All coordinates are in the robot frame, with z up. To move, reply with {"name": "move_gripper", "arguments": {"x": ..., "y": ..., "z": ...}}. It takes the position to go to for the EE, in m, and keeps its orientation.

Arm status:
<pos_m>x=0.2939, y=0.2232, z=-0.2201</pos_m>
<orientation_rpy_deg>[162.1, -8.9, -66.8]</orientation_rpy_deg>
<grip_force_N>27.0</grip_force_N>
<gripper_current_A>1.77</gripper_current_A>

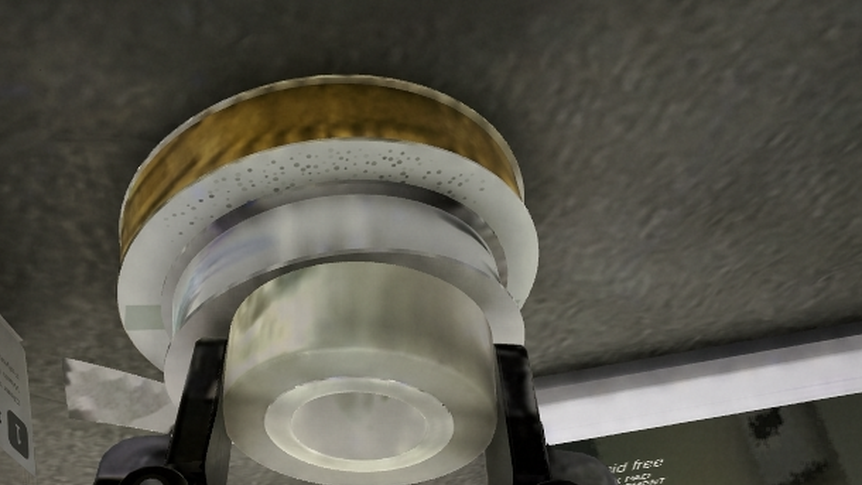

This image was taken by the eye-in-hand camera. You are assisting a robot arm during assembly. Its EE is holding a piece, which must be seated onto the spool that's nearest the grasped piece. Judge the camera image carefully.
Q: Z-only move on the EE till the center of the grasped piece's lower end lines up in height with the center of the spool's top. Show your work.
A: Now at x=0.2939, y=0.2232, z=-0.2201
Move by x=0.0000, y=0.0000, z=-0.0078
x: 0.2939 + 0.0000 = 0.2939
y: 0.2232 + 0.0000 = 0.2232
z: -0.2201 - 0.0078 = -0.2279
=> {"name": "move_gripper", "arguments": {"x": 0.2939, "y": 0.2232, "z": -0.2279}}
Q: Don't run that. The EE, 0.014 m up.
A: {"name": "move_gripper", "arguments": {"x": 0.2939, "y": 0.2232, "z": -0.2061}}
